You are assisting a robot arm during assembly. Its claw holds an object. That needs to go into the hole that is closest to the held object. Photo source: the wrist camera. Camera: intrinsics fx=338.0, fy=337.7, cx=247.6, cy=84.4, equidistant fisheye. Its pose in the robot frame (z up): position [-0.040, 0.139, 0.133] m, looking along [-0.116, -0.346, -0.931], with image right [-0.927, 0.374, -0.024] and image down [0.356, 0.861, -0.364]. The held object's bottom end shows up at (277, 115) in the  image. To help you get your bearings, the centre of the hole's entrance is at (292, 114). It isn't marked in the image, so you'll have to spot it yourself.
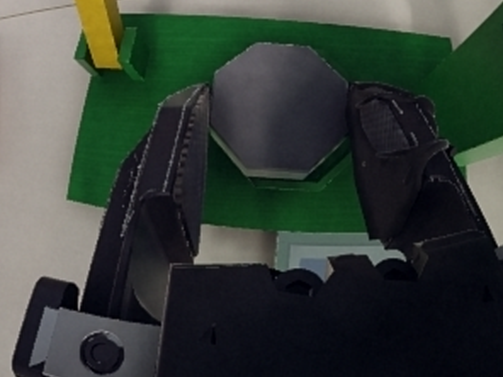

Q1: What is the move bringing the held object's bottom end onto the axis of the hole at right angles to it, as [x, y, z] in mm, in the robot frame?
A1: [-5.9, 0.4, 0.0]
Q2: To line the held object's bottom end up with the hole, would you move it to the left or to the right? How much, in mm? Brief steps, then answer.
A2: Leading end at (277, 115), hole at (292, 114)
Gap along the axis ≈ 4.7 mm
Pushed straight in, it lands at (277, 119)
Its miss has a component of 13.3 px to the left
Scale that way ≈ 2.78 px/mm
Offset = 13.3 / 2.78 = 4.8 mm
Answer: right, 4.8 mm
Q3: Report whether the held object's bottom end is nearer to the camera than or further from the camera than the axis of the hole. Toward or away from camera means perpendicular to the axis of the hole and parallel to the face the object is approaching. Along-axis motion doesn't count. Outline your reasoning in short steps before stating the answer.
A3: Leading end at (277, 115), hole at (292, 114)
Gap along the axis ≈ 4.7 mm
Pushed straight in, it lands at (277, 119)
Its miss has a component of 9.2 px nearer to the camera
Scale that way ≈ 2.67 px/mm
Offset = 9.2 / 2.67 = 3.4 mm
Answer: nearer
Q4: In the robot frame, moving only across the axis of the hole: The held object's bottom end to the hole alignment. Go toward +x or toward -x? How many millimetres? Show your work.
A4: Move to the right ≈ 4.8 mm, along [-0.77, 0.63, 0.00]
Move further from the camera ≈ 3.4 mm, along [-0.63, -0.77, 0.00]
x: 4.8 × -0.77 + 3.4 × -0.63 = -5.8 mm
Answer: -x, 5.8 mm
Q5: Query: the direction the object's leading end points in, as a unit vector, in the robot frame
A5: [0.06, 0.07, -1.00]
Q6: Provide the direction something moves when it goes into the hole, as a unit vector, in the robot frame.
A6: [0.00, 0.00, -1.00]
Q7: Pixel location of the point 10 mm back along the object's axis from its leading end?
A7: (280, 104)
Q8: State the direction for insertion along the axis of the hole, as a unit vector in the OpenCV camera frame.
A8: [0.02, 0.36, 0.93]
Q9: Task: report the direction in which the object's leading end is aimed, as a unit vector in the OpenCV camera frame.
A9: [-0.01, 0.45, 0.90]
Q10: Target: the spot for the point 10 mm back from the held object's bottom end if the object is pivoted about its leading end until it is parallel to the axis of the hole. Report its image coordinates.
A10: (279, 106)
